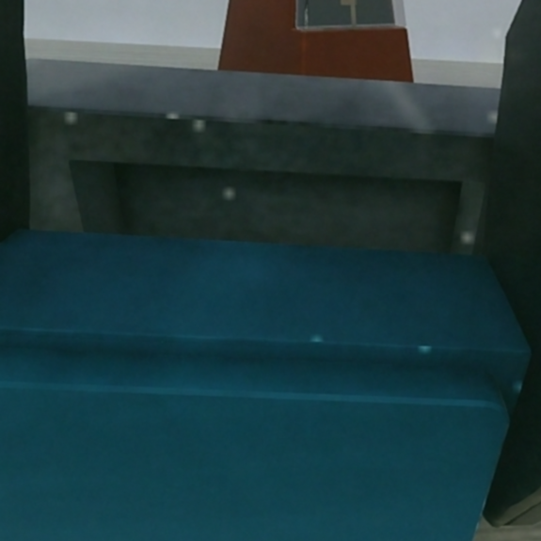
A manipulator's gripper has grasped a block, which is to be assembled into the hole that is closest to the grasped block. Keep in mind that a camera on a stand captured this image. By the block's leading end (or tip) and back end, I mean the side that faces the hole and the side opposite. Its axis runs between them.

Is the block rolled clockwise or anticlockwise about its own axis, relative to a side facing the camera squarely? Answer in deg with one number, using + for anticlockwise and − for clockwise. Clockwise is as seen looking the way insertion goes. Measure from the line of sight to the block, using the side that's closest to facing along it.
+11.6

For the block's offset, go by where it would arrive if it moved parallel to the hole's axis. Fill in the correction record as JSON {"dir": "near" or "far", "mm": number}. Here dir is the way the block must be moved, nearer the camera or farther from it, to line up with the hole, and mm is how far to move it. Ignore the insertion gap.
{"dir": "near", "mm": 3}

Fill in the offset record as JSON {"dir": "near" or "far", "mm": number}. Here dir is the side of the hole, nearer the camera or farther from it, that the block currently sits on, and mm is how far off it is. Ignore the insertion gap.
{"dir": "far", "mm": 3}

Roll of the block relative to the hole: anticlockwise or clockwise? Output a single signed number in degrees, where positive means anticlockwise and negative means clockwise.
-0.7

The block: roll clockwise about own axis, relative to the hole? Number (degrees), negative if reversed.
+0.7
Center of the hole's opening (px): (281, 261)
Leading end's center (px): (255, 334)
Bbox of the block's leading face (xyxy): [5, 227, 487, 418]
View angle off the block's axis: 41.1 degrees
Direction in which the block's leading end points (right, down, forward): [-0.02, -0.46, 0.89]

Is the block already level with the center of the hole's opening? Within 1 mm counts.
No
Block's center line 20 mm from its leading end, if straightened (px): (225, 452)
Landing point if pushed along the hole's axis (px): (270, 274)
